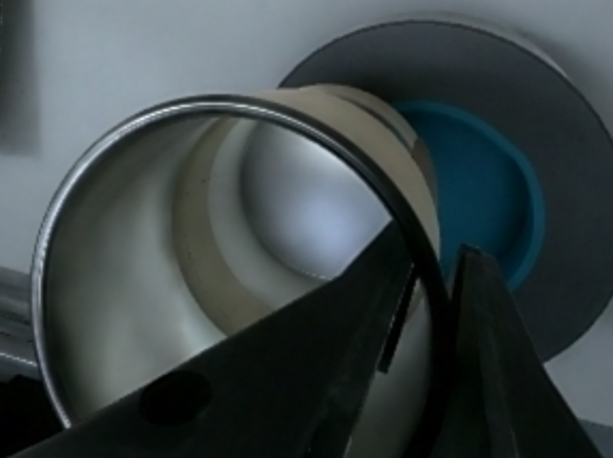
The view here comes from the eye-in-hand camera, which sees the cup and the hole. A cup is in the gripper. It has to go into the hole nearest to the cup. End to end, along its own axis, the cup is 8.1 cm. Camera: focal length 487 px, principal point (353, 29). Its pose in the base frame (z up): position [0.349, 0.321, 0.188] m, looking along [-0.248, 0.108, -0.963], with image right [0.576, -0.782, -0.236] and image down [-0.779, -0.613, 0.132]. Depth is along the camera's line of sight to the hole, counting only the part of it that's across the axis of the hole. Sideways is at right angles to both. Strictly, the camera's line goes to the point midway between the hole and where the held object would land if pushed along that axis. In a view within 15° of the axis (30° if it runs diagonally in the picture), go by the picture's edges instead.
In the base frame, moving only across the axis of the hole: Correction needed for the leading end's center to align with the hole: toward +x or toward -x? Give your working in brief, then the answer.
Move to the right ≈ 30.2 mm, along [0.27, -0.96, 0.00]
Move further from the camera ≈ -2.2 mm, along [-0.96, -0.27, 0.00]
x: 30.2 × 0.27 + -2.2 × -0.96 = 10.3 mm
So: +x

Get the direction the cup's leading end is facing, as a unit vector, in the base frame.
[-0.13, -0.05, -0.99]

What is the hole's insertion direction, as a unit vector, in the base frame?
[0.00, 0.00, -1.00]

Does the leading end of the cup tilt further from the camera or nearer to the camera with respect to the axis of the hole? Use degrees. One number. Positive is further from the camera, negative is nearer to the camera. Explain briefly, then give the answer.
If it were straight, the cup would be seen about 30° from end-on
It's seen about 22° from end-on
Its rear end leans 30 - 22 = 8° nearer to the camera, so its leading end points further from the camera
So: +8
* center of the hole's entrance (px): (420, 209)
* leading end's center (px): (332, 183)
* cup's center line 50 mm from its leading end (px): (281, 248)
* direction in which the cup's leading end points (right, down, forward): [0.20, 0.01, 0.98]
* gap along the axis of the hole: 5.3 mm
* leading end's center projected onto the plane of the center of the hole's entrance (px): (336, 177)
